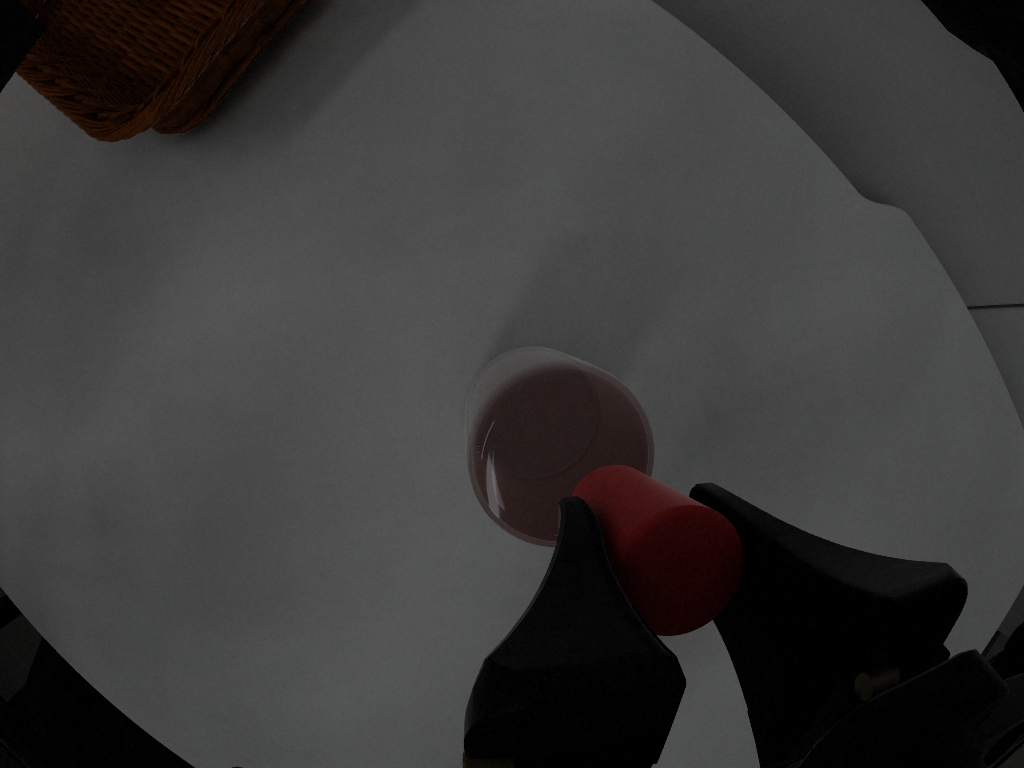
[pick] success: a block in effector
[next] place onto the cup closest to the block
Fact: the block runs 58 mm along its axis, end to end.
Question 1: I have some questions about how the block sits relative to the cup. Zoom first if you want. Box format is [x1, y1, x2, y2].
[380, 240, 850, 710]
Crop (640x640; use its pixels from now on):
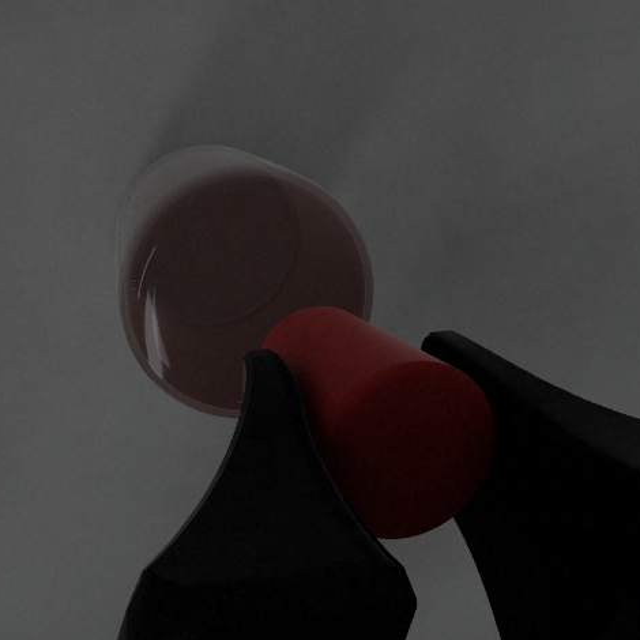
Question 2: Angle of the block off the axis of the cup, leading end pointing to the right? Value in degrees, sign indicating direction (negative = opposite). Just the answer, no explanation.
2
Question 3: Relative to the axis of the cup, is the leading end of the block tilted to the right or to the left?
Right
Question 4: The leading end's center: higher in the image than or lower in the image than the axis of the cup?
Lower
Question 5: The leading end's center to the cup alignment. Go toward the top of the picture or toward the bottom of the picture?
Up
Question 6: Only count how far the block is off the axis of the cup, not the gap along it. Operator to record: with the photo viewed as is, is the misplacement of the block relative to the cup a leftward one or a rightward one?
Rightward
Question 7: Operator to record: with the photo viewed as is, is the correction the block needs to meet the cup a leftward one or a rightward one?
Leftward
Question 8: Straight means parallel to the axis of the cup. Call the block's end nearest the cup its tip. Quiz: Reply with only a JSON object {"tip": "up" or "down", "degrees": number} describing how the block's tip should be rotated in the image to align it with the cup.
{"tip": "up", "degrees": 7}
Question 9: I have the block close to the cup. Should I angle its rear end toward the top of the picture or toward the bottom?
Bottom
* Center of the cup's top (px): x=254, y=305
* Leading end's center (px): x=317, y=366
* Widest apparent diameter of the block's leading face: 124 px
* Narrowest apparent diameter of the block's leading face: 115 px
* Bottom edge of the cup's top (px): x=251, y=419
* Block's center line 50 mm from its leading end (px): x=392, y=437
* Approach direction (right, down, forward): [-0.07, -0.10, 0.99]
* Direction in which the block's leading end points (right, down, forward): [-0.03, 0.03, 1.00]
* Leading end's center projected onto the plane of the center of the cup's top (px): x=313, y=361
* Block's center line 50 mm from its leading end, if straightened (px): x=399, y=473
